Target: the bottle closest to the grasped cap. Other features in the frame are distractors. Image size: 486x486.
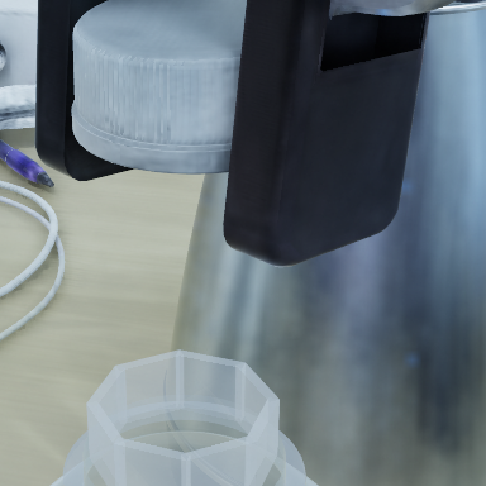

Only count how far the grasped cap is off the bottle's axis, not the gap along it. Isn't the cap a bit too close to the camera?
No
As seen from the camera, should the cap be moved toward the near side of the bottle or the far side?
near
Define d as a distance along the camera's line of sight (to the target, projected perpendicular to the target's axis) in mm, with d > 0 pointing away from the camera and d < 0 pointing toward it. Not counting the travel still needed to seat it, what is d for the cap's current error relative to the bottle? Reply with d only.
7
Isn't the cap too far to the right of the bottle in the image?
Yes
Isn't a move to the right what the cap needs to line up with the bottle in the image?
No
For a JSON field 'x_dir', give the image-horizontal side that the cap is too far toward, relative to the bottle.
right
